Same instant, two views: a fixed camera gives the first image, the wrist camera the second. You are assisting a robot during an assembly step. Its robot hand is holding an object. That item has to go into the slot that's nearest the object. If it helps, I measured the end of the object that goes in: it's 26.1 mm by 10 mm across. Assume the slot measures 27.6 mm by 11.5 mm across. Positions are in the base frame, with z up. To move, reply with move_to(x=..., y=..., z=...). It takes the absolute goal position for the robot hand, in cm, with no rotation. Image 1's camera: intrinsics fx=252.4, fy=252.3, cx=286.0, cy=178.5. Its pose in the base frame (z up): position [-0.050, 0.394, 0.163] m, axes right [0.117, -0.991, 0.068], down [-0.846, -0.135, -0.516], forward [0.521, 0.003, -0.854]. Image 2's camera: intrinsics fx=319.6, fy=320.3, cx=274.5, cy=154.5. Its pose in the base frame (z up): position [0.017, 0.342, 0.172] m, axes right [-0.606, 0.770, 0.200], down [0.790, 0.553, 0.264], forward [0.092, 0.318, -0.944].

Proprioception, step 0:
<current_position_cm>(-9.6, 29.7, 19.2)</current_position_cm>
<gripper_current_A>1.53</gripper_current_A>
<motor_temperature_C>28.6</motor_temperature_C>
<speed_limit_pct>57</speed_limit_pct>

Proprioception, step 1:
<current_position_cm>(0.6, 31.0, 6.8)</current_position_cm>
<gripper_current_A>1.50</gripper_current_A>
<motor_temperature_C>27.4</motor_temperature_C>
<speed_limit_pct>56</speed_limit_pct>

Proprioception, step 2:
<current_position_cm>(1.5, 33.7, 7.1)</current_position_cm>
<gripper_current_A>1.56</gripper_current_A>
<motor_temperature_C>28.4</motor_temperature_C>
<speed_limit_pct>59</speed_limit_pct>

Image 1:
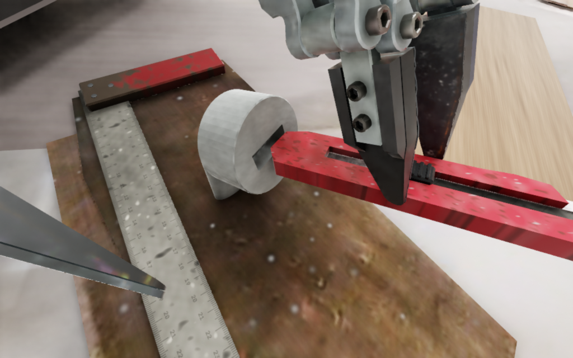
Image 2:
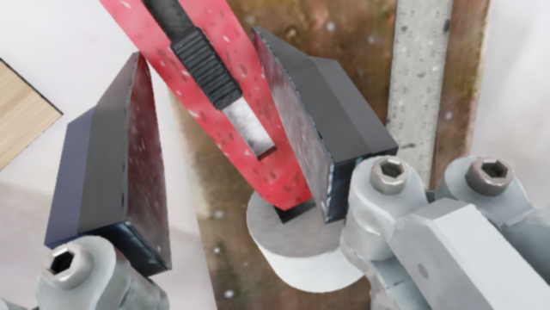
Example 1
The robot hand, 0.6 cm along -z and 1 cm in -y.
move_to(x=1.5, y=32.7, z=6.5)
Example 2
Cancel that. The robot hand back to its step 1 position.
move_to(x=0.6, y=31.0, z=6.8)
